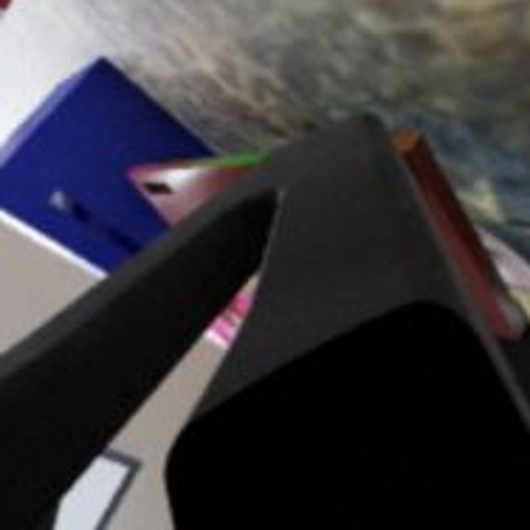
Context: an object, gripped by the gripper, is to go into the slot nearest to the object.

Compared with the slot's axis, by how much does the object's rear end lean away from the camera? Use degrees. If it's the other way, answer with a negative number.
-1
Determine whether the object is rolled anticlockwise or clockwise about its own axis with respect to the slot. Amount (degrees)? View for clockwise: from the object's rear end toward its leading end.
clockwise, 13°
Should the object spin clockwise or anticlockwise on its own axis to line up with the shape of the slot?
anticlockwise
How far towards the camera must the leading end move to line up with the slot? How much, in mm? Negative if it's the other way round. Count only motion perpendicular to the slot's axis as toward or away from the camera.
4.9
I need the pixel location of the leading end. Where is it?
[170, 216]
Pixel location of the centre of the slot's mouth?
[99, 226]
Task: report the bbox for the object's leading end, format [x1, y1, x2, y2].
[126, 166, 211, 262]
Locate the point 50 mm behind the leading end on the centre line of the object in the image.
[301, 230]
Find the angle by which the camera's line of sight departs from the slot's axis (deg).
17°
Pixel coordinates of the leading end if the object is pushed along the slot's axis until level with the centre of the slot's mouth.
[121, 210]
